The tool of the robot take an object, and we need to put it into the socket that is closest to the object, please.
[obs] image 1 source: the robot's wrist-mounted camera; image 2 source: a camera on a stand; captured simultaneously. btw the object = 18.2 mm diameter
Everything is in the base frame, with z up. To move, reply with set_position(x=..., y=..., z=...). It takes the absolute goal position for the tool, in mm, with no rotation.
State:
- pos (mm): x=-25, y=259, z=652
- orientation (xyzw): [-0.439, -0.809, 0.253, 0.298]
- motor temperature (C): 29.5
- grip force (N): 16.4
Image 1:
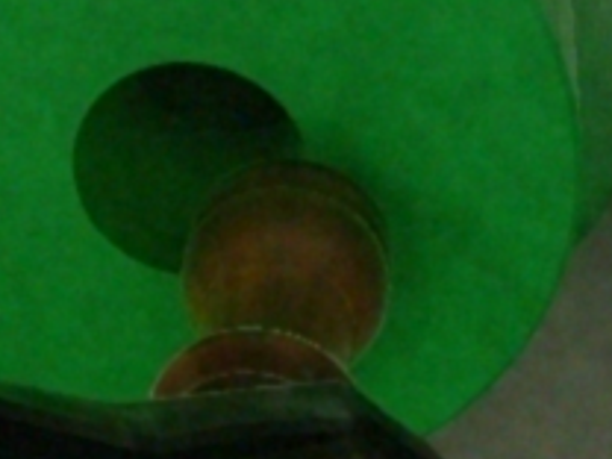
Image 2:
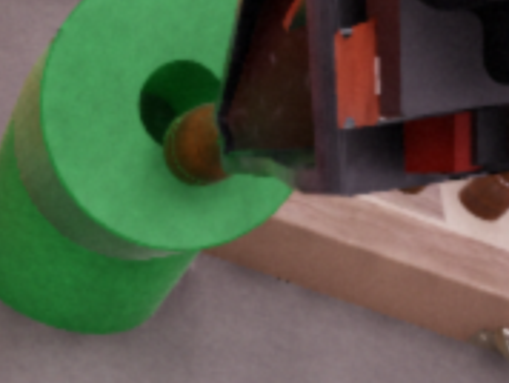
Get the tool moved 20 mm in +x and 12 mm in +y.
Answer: set_position(x=-5, y=271, z=652)
